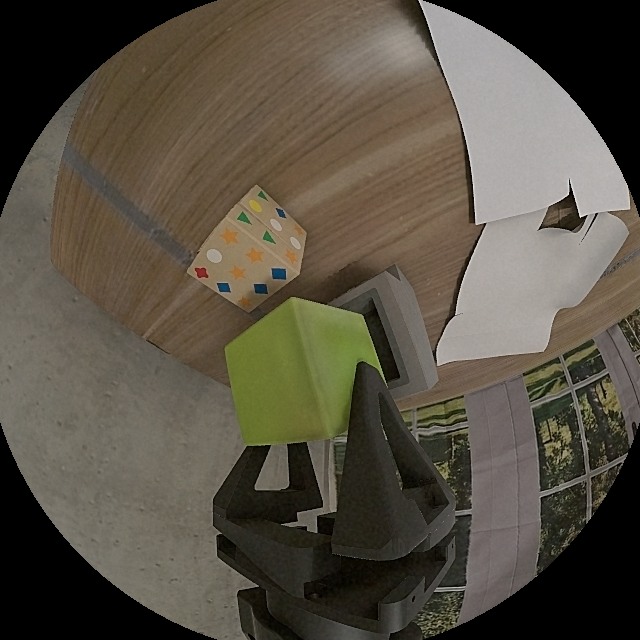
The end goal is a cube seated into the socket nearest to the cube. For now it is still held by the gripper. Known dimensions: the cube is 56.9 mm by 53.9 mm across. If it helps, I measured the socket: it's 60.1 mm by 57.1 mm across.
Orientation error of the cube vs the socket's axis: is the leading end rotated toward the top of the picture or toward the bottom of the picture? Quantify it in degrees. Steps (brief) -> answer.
Leading end at (338, 373)
50 mm back along its center line: (274, 382)
If it were straight, that would be at (275, 385)
The difference has a component of 3.5 px toward the top of the picture
At about 2.25 px/mm, that's 3.5 / 2.25 = 1.6 mm
Its back end leans asin(1.6 / 50) = 2° that way, so its leading end points toward the bottom of the picture
Answer: 2° down
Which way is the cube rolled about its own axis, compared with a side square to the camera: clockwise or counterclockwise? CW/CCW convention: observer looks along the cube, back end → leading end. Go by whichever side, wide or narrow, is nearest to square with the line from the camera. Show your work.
Across its leading end, its midline runs from (326, 333) to (351, 416)
Square to the camera, that would run from (332, 330) to (344, 417)
So it's rolled about 10° counterclockwise
Answer: Counterclockwise
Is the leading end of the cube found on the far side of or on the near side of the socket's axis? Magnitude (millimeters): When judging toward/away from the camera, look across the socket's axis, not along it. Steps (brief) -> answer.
Leading end at (338, 373), socket at (348, 351)
Gap along the axis ≈ 22.5 mm
Pushed straight in, it lands at (356, 370)
Its miss has a component of 4.9 px to the near side
Scale that way ≈ 1.25 px/mm
Offset = 4.9 / 1.25 = 3.9 mm
Answer: 3.9 mm to the near side
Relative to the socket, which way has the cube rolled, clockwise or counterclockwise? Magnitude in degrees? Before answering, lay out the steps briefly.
Across its leading end, its midline runs from (326, 333) to (351, 416)
Matched to the socket, that would run from (326, 332) to (350, 416)
So it's rolled about 1° counterclockwise
Answer: 1° counterclockwise
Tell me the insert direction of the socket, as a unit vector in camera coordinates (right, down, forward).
[0.61, 0.08, 0.79]
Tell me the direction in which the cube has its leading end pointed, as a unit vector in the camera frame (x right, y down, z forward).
[0.62, 0.10, 0.78]
